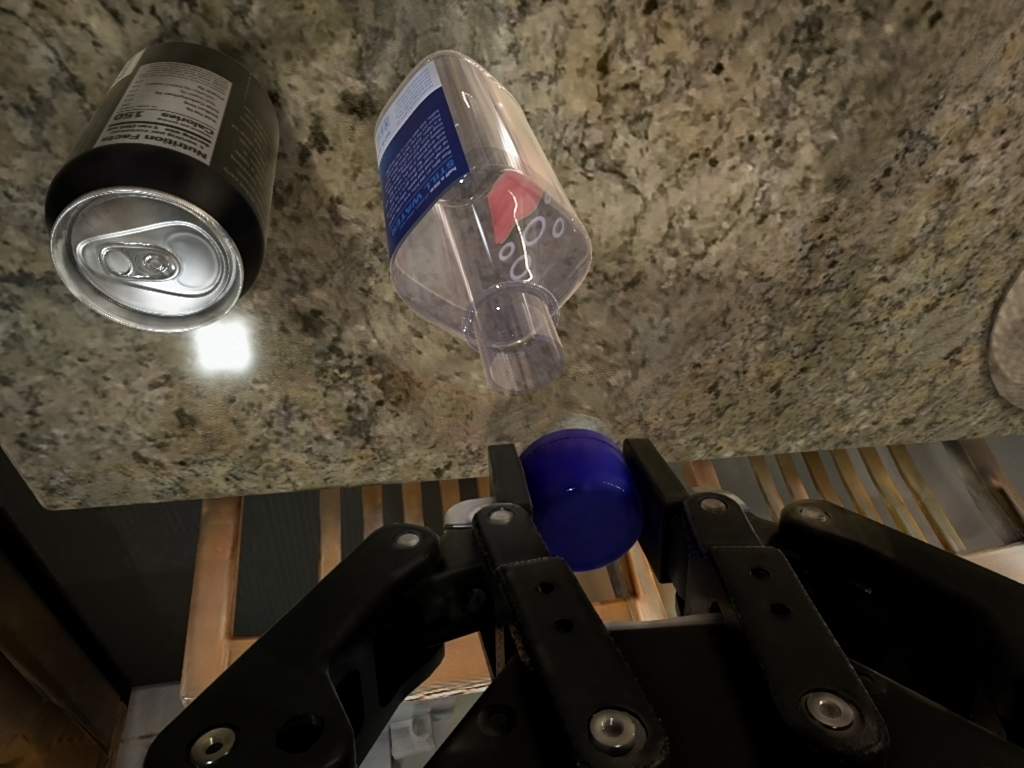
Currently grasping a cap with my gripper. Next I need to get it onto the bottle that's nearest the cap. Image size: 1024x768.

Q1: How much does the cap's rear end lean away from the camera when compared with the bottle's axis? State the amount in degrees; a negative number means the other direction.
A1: -16
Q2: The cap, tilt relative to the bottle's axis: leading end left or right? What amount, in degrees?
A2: 2° right
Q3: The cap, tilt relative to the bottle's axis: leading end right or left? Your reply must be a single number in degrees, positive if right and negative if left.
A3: +2
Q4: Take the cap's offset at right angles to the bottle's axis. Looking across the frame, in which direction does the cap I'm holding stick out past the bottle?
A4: To the right.
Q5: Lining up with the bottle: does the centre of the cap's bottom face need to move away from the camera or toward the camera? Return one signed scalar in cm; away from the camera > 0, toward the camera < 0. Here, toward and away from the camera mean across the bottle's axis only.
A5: -0.70
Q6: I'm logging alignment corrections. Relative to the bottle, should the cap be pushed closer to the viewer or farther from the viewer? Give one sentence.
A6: It should be pushed closer to the viewer.
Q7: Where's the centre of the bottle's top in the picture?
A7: (525, 365)
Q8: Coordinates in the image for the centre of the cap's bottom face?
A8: (568, 475)
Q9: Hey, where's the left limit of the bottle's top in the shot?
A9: (485, 378)
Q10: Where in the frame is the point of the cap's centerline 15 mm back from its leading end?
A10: (579, 513)
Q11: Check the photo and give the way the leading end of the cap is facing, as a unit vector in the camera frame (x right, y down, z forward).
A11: [-0.10, -0.50, 0.86]
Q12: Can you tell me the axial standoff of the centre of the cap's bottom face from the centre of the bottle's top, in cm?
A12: 3.78
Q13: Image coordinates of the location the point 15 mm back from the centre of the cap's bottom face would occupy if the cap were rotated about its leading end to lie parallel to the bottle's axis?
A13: (584, 522)
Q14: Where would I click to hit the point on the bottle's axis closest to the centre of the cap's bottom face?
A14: (556, 463)
